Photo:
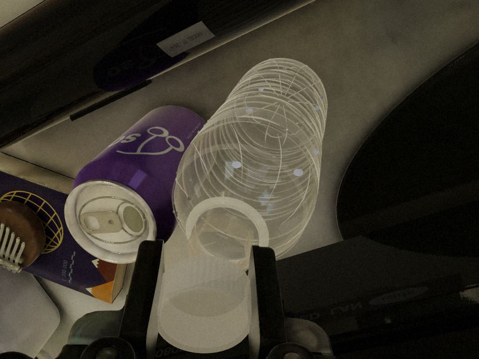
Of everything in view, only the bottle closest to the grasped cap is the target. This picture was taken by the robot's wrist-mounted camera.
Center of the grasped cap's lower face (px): [205, 289]
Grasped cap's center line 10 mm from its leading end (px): [204, 314]
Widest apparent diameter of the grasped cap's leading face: 93 px
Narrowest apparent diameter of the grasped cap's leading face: 65 px
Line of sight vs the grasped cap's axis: 46°
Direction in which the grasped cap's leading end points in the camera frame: [-0.02, -0.54, 0.84]
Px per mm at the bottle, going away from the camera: 2.2

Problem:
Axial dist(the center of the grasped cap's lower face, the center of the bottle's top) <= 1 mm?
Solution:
No
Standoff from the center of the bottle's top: 18 mm
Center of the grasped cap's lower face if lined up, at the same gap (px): [204, 289]
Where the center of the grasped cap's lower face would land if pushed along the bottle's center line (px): [219, 255]
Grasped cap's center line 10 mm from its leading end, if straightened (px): [196, 311]

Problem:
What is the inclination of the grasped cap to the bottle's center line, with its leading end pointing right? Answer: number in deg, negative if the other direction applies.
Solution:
-14
